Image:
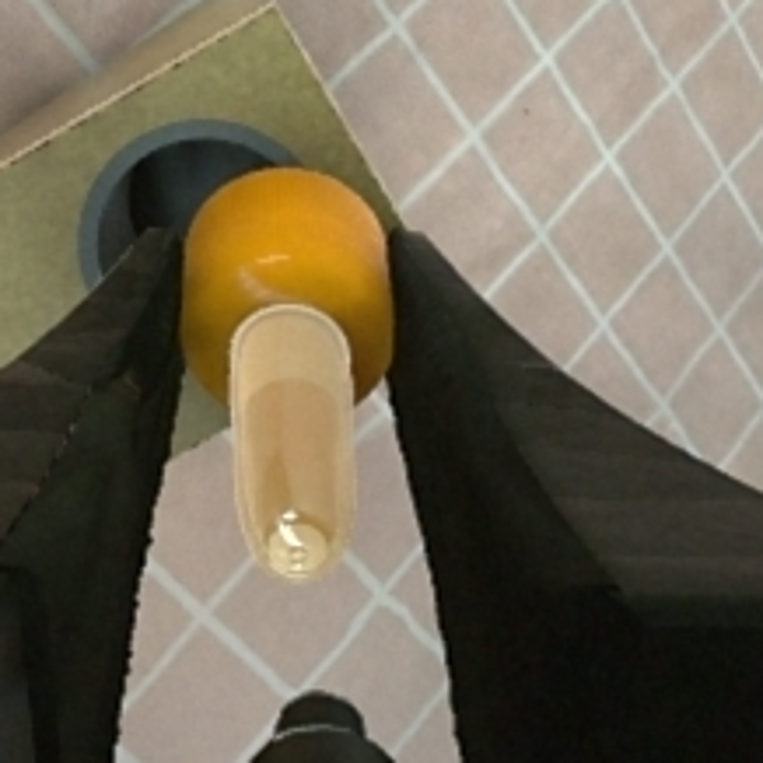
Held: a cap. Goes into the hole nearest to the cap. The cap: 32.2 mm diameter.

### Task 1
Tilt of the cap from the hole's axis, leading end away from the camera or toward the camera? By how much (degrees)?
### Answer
toward, 12°
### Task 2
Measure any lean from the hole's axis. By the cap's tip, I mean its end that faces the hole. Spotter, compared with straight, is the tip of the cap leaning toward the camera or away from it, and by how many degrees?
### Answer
Toward the camera, 12°
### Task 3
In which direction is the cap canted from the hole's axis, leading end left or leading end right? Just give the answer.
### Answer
left
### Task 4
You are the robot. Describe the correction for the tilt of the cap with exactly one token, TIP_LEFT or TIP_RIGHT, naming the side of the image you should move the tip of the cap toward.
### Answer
TIP_RIGHT
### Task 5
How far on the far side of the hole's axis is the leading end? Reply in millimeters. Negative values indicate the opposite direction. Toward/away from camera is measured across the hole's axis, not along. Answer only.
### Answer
-2
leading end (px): (285, 256)
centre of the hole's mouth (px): (204, 245)
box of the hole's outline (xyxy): [96, 137, 313, 351]
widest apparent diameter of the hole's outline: 218 px
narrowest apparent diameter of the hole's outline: 212 px
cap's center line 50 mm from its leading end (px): (302, 561)
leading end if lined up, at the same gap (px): (200, 260)
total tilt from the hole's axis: 13°
